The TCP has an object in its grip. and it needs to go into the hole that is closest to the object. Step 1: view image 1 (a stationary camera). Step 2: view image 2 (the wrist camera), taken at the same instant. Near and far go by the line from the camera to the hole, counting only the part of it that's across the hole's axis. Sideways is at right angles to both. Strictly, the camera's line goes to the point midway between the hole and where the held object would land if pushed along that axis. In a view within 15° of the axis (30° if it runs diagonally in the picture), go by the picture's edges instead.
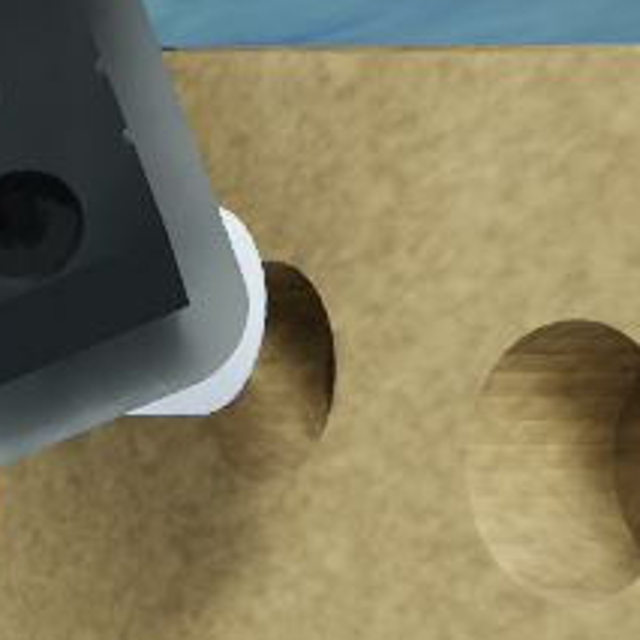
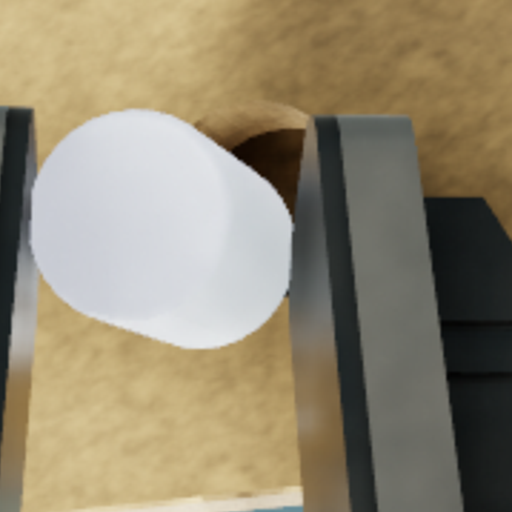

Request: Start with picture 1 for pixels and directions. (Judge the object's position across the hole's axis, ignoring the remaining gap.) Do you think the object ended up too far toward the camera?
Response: Yes

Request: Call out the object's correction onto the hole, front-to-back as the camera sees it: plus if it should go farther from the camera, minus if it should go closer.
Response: +3.1 mm

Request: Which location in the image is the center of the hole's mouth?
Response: [264, 372]

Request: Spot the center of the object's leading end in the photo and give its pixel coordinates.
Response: [208, 310]

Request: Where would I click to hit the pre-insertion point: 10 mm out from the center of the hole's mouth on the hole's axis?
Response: [144, 372]

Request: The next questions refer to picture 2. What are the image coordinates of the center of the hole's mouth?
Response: [252, 201]

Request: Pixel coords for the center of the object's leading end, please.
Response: [204, 253]

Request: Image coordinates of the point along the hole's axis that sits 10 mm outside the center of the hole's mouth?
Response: [217, 180]

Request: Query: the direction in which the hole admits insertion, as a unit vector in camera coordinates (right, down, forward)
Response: [0.24, 0.12, 0.96]

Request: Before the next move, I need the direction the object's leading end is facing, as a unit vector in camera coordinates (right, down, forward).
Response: [0.24, 0.13, 0.96]

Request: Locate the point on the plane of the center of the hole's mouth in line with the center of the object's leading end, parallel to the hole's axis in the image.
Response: [229, 265]

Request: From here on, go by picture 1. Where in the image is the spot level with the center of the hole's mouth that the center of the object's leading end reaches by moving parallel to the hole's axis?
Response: [292, 311]

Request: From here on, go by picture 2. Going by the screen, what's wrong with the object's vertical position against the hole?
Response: It's low

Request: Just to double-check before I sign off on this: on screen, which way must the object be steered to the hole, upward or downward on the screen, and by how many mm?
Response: Upward, 5.4 mm
